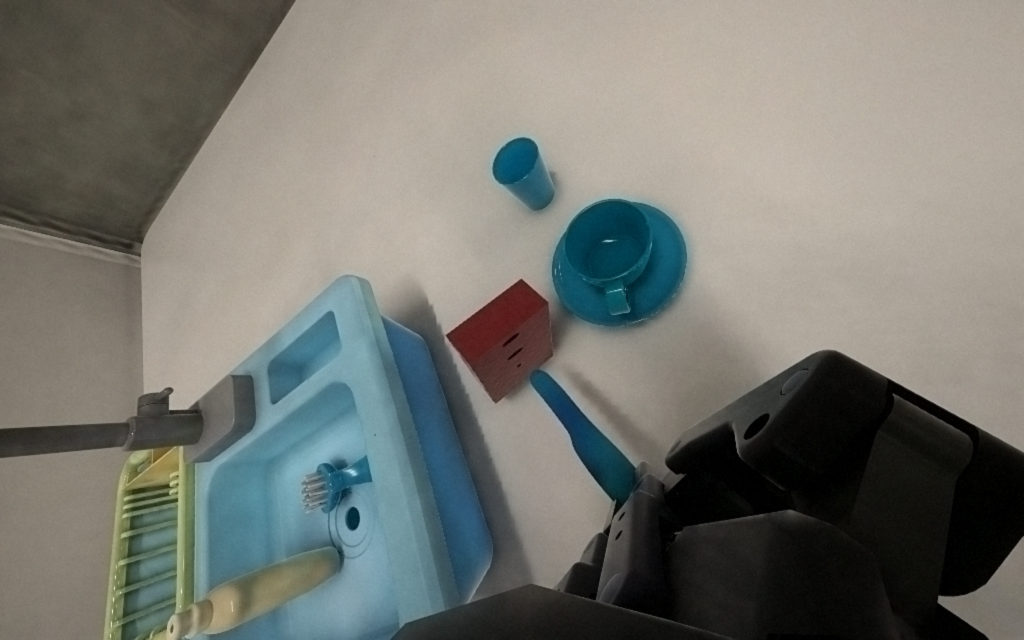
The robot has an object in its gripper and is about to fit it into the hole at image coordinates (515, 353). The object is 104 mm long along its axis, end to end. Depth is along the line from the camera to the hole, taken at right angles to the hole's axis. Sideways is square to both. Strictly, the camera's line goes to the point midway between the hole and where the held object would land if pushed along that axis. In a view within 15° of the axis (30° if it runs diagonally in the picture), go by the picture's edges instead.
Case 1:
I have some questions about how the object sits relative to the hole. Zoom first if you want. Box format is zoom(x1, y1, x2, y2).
zoom(450, 300, 590, 440)
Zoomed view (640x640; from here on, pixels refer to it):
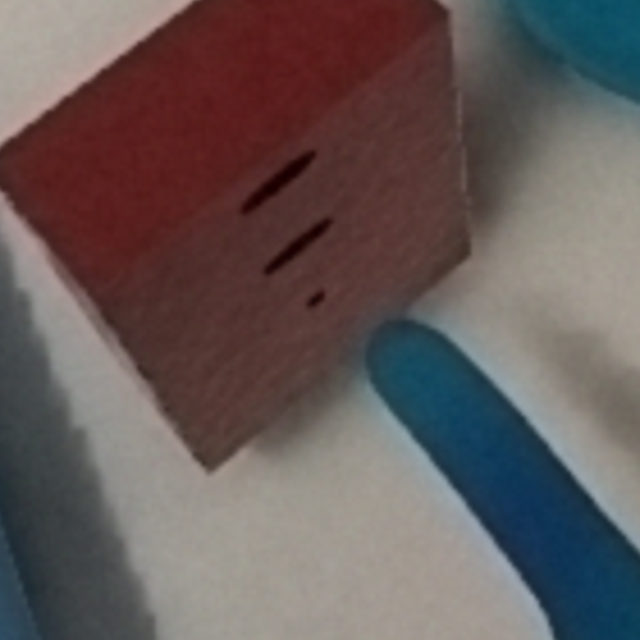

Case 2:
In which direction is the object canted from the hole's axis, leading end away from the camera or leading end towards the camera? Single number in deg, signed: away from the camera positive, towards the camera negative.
21.1

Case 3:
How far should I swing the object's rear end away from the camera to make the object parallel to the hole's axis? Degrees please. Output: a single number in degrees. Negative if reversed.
21.1

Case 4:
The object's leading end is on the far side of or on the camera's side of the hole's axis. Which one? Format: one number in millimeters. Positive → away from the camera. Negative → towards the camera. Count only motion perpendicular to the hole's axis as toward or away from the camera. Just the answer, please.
-9.5

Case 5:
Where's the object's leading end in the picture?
(382, 329)

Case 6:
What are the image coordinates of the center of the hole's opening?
(298, 245)

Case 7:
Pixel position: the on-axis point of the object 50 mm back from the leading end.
(618, 610)

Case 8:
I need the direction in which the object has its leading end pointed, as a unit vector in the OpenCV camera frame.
[-0.45, -0.47, 0.76]

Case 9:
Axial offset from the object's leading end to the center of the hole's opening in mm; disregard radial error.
21.1 mm

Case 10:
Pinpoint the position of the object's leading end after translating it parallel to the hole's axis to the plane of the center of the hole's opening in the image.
(282, 223)
